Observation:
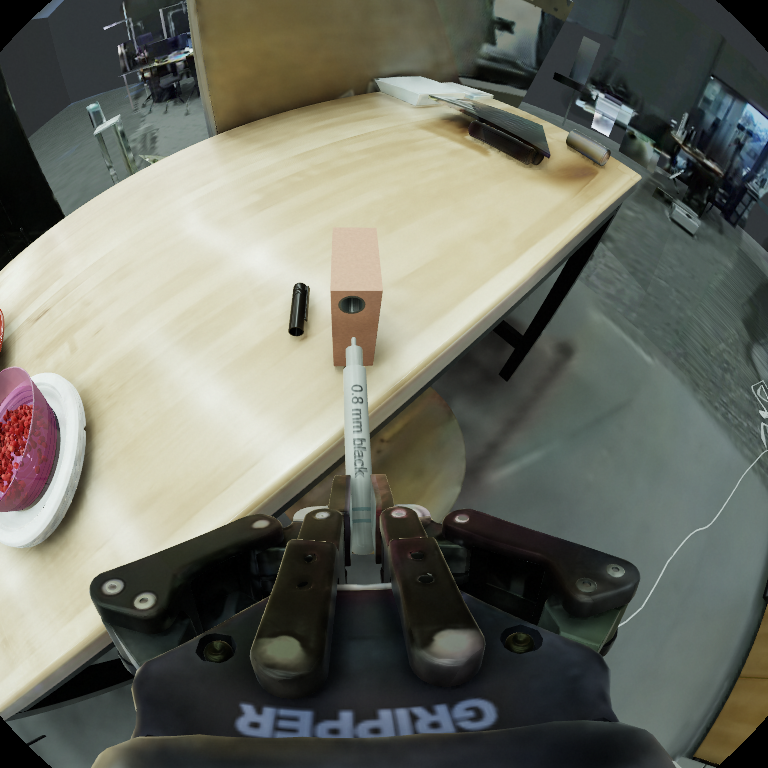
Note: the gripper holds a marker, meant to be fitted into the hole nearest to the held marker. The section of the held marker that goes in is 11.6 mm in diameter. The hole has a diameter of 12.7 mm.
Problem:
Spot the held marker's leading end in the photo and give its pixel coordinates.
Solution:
[353, 337]

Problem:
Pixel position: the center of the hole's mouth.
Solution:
[351, 305]

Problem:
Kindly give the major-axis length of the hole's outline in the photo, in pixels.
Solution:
22 px

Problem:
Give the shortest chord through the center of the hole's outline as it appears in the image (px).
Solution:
15 px

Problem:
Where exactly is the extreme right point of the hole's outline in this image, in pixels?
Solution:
[363, 304]

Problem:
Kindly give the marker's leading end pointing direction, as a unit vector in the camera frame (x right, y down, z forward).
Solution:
[-0.07, -0.88, 0.47]

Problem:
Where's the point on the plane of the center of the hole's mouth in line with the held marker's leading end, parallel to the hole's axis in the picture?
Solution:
[352, 307]

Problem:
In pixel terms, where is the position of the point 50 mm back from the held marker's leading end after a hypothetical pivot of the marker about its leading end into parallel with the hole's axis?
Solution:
[357, 424]

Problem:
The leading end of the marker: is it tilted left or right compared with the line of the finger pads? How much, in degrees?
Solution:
Left, 1 degree

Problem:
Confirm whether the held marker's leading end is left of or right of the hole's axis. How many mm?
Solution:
0 mm

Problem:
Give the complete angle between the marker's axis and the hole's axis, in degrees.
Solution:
0 degrees
